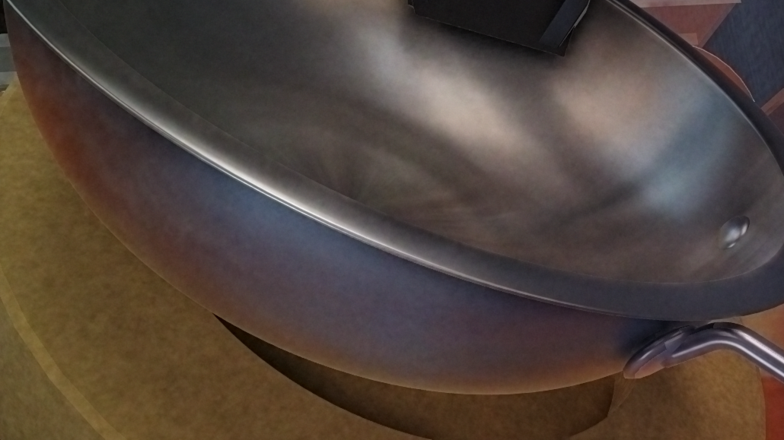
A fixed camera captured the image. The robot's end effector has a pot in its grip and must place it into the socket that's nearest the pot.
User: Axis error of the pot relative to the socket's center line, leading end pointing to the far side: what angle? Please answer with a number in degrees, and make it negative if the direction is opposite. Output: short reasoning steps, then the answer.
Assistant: Leading end at [344, 220]
30 mm back along its center line: [439, 13]
If it were straight, that would be at [440, 24]
The difference has a component of 10.2 px to the far side
At about 3.82 px/mm, that's 10.2 / 3.82 = 2.7 mm
Its back end leans asin(2.7 / 30) = 5° that way, so its leading end points to the near side
Answer: -5
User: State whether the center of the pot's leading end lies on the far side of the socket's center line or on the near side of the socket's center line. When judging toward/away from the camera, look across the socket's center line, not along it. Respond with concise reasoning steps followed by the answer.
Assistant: Leading end at [344, 220], socket at [417, 230]
Gap along the axis ≈ 16.5 mm
Pushed straight in, it lands at [300, 310]
Its miss has a component of 123.5 px to the near side
Scale that way ≈ 4.37 px/mm
Offset = 123.5 / 4.37 = 28.3 mm
Answer: Near side
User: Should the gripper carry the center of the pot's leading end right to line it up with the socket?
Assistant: Yes
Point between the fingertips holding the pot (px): [496, 48]
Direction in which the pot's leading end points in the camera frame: [-0.42, 0.80, 0.43]
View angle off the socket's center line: 54°
